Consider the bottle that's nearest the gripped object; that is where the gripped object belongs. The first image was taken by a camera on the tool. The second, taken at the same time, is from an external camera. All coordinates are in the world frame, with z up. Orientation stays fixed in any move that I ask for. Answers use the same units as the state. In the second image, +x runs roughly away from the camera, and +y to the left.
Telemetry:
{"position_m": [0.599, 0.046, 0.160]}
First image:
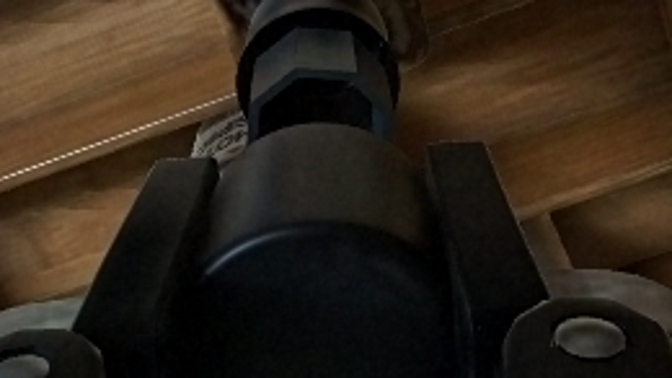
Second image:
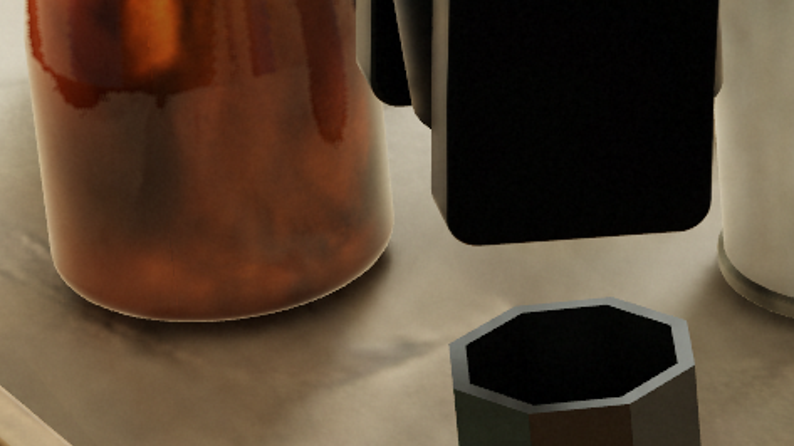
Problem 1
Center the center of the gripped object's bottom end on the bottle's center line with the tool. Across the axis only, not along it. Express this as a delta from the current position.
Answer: [0.000, 0.002, 0.000]
